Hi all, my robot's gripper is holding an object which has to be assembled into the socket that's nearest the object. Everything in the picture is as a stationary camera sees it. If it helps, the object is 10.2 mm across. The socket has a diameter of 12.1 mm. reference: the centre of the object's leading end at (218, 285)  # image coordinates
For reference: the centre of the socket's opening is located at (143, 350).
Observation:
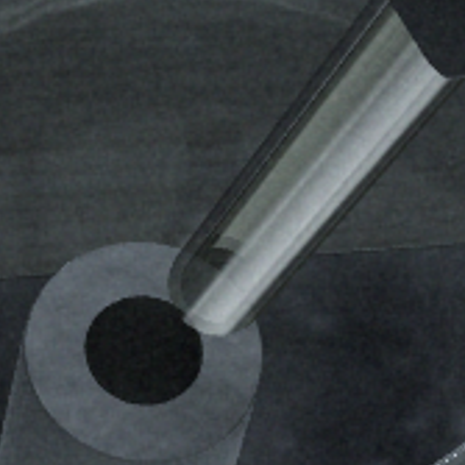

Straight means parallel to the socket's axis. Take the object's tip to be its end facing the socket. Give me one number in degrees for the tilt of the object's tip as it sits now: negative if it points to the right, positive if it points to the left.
+5°
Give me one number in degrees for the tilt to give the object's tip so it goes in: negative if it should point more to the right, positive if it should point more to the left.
-5°
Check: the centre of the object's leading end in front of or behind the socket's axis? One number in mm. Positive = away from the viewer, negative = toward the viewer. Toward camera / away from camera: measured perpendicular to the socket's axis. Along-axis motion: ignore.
+5.1
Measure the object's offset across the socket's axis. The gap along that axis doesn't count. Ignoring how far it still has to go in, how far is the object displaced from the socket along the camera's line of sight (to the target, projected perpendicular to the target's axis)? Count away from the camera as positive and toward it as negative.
+5.1 mm
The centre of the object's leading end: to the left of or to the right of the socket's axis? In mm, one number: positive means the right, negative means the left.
+5.5
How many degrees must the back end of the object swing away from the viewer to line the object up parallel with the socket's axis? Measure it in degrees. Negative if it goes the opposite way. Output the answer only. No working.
+13
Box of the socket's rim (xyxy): [84, 295, 202, 405]
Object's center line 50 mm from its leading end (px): (291, 195)
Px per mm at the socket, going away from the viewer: 9.0
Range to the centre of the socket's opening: 64.4 cm
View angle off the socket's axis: 24°
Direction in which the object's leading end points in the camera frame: [-0.15, 0.20, 0.97]
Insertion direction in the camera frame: [-0.13, 0.43, 0.89]
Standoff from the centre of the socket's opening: 8.9 mm
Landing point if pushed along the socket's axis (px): (208, 320)
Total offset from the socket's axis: 7.5 mm
